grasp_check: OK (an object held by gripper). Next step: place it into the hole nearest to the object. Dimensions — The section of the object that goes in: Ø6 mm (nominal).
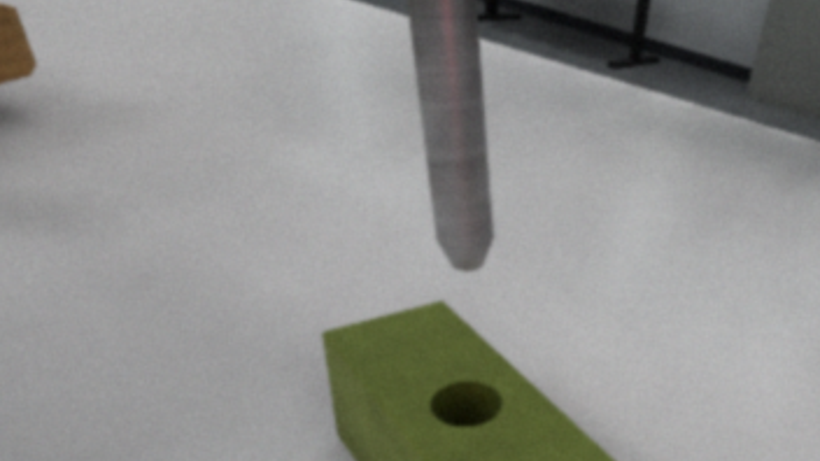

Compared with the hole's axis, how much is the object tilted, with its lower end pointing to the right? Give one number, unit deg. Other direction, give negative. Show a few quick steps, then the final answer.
Lower end at (468, 266)
20 mm back along its center line: (449, 73)
If it were straight, that would be at (469, 79)
The difference has a component of 20.9 px to the left
At about 11.28 px/mm, that's 20.9 / 11.28 = 1.9 mm
Its tail end leans asin(1.9 / 20) = 5° that way, so its lower end points to the right
Answer: 5
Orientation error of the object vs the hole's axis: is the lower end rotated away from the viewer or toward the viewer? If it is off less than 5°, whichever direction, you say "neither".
toward
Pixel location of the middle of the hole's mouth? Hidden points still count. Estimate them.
(466, 403)
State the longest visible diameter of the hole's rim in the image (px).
72 px
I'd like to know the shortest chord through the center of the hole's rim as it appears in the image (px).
45 px
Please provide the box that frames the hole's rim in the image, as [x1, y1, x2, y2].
[430, 381, 502, 426]
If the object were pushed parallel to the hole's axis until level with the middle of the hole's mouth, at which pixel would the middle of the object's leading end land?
(466, 404)
